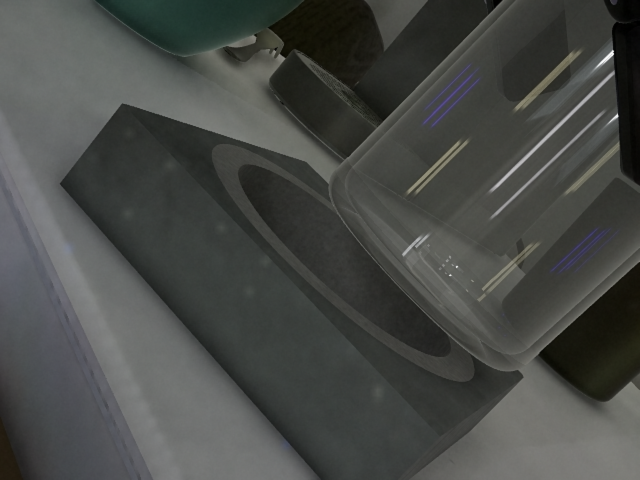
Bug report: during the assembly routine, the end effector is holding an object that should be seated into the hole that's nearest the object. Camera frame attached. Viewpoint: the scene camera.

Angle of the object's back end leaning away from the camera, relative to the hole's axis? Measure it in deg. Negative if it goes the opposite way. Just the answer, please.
4
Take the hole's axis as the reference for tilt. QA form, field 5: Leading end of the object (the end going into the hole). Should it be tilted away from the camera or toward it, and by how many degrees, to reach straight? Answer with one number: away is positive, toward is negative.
4°
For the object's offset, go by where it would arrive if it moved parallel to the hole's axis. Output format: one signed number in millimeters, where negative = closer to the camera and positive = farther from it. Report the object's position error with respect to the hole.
6.9
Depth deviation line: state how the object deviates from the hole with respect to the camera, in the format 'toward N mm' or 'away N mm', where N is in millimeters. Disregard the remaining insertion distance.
away 6.9 mm
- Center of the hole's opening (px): (347,256)
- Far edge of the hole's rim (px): (367,240)
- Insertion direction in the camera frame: [-0.65, 0.73, 0.22]
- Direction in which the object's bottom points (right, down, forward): [-0.70, 0.70, 0.15]
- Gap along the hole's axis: 5.9 mm
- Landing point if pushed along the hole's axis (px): (398,296)
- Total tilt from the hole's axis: 5°
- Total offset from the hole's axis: 19.3 mm
